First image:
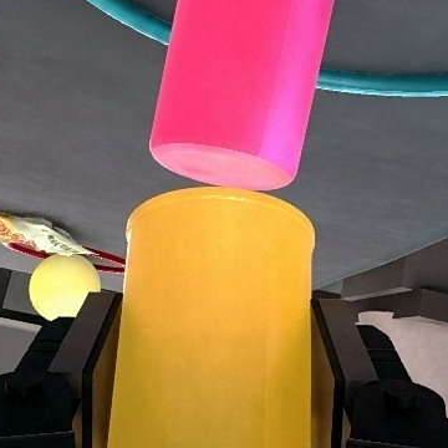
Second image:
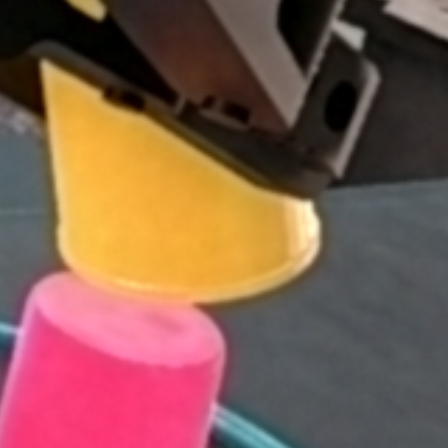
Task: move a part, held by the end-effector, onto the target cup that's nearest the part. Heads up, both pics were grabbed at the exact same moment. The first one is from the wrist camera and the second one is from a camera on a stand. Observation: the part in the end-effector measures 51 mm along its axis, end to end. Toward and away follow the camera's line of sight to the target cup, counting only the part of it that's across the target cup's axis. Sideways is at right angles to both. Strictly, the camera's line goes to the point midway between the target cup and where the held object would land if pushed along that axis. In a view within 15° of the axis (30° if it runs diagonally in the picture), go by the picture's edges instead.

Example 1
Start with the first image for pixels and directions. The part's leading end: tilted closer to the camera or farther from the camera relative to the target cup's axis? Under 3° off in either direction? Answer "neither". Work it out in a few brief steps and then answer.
If it were straight, the part would be seen about 80° from end-on
It's seen about 63° from end-on
Its tail end leans 80 - 63 = 17° closer to the camera, so its leading end points farther from the camera
Answer: farther

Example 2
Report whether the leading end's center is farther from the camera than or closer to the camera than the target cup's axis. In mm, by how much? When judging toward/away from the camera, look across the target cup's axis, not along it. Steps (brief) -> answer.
The first image: leading end at (220, 234), target cup at (220, 171)
The second image: leading end at (184, 237), target cup at (127, 311)
Let g be the gap along the axis, d the offset away from the first image's camera, and s the offset to the right in the first image
s ≈ 2.5 mm
In the first image it looks 12.3 mm out along the axis: 0.97 g + 0.25 d = 12.3
In the second image it looks 5.4 mm across the axis (right is positive): 0.64 d - 0.77 s = 5.4
Solving: g = 9.7 mm, d = 11.4 mm
Answer: 11.4 mm farther

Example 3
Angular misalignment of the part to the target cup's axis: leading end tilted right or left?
left

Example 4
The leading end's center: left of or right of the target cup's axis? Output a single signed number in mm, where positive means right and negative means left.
2.5

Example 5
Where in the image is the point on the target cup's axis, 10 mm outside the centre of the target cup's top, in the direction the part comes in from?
(210, 222)

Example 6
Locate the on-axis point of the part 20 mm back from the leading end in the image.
(215, 330)

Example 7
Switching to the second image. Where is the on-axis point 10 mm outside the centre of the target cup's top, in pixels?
(142, 250)

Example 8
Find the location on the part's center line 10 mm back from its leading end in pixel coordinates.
(178, 178)

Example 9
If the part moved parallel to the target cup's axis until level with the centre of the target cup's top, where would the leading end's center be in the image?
(170, 293)

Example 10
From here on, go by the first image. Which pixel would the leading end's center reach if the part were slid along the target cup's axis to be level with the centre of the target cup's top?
(230, 187)

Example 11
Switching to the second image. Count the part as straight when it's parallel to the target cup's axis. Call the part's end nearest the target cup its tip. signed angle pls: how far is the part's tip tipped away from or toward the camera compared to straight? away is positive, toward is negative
+9°

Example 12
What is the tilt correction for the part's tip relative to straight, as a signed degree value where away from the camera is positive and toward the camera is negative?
-9°

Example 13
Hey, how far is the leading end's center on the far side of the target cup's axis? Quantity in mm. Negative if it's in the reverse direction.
10.6

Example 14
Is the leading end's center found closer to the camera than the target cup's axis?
no
